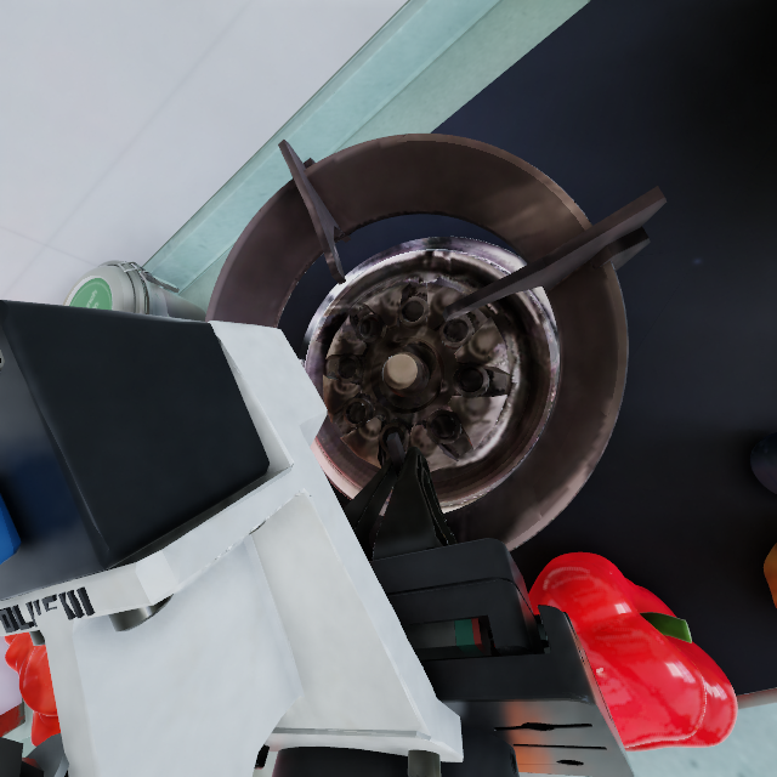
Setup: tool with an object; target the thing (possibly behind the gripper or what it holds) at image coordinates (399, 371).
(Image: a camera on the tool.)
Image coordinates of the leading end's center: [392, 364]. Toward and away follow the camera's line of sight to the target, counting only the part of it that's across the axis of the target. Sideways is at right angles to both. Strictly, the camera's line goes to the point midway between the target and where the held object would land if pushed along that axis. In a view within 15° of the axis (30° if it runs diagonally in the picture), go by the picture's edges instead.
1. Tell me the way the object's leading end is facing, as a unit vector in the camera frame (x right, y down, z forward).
[0.36, 0.06, 0.93]
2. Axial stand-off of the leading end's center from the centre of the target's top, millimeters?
9.7 mm
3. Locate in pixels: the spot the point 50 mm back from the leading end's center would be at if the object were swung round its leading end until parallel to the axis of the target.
[360, 345]
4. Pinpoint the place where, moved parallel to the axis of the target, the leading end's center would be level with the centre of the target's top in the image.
[397, 367]
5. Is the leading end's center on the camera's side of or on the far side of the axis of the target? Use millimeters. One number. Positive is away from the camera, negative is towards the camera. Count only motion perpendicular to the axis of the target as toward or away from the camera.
3.5
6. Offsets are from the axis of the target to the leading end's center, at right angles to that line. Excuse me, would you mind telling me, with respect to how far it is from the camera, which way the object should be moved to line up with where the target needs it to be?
Nearer the camera
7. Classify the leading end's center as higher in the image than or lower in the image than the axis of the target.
higher
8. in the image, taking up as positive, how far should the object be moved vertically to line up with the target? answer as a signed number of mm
-1.6 mm
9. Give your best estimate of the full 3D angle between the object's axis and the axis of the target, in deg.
4.0 degrees
